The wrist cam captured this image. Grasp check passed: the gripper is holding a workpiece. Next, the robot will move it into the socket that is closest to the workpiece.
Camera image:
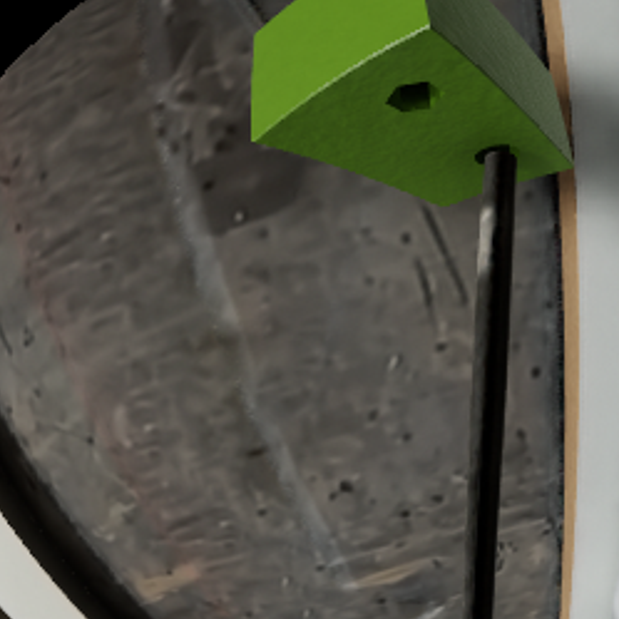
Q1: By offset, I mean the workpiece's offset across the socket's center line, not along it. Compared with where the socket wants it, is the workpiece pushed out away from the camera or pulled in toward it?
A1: Pulled in

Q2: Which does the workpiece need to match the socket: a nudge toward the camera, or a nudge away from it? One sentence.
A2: It needs a nudge away from the camera.

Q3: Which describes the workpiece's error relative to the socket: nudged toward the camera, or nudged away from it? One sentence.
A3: It's nudged toward the camera.

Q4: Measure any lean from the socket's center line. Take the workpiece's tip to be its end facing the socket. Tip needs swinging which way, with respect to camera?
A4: Toward the camera.

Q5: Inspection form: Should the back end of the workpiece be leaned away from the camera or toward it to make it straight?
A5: The back end should be leaned 7° away from the camera.

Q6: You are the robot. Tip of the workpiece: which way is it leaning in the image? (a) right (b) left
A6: a
